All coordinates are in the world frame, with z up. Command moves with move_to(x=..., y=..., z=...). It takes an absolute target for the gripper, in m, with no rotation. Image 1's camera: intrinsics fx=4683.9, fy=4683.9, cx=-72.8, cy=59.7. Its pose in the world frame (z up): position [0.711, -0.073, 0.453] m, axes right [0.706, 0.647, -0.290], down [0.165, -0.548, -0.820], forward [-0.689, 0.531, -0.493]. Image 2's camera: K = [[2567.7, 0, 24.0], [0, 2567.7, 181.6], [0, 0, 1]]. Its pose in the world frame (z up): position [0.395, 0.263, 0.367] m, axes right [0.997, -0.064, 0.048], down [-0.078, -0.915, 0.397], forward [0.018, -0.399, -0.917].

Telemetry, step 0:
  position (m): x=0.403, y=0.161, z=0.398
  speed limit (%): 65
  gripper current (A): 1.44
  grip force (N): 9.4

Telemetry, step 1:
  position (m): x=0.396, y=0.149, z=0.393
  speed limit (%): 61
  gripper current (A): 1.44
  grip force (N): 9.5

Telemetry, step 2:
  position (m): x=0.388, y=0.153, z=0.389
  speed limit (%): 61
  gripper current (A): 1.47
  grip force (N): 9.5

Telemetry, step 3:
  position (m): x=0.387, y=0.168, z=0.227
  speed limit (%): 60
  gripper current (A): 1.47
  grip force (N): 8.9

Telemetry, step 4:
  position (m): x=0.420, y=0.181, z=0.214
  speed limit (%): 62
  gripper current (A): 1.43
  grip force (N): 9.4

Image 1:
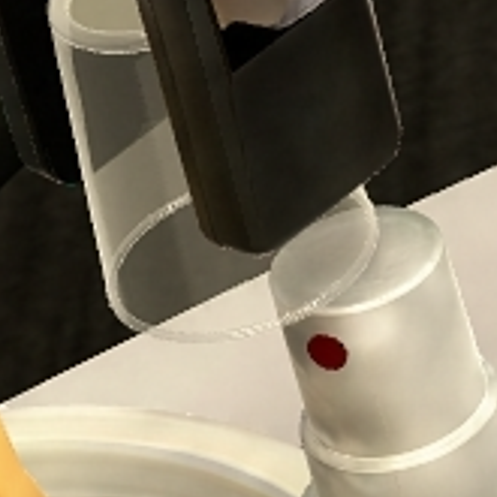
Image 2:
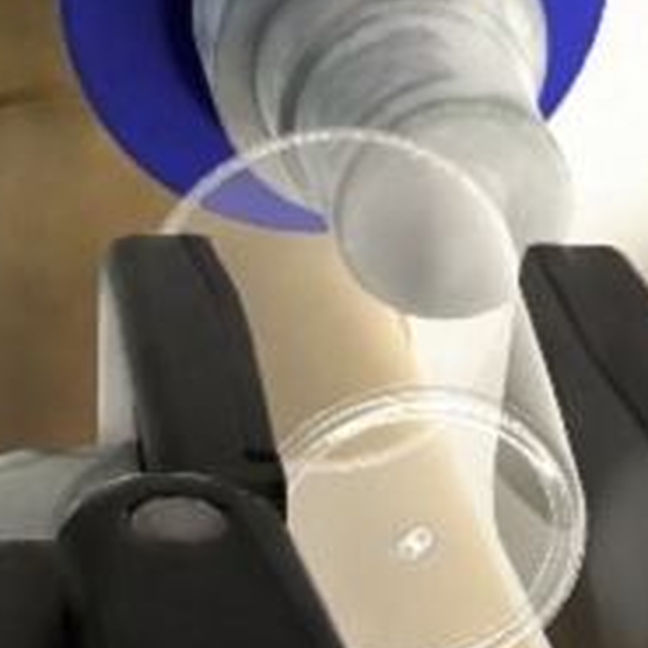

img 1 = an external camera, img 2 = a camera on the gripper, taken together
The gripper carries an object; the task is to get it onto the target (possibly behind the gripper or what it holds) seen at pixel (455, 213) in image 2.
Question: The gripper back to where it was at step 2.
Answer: move_to(x=0.388, y=0.153, z=0.389)
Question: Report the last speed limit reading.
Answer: 62%
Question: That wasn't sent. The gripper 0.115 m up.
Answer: move_to(x=0.420, y=0.181, z=0.329)
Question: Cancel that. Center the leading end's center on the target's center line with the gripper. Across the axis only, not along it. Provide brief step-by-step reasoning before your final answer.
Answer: Now at x=0.420, y=0.181, z=0.214
Move by x=0.009, y=0.006, z=0.000
x: 0.420 + 0.009 = 0.429
y: 0.181 + 0.006 = 0.187
z: 0.214 + 0.000 = 0.214
Final answer: move_to(x=0.429, y=0.187, z=0.214)
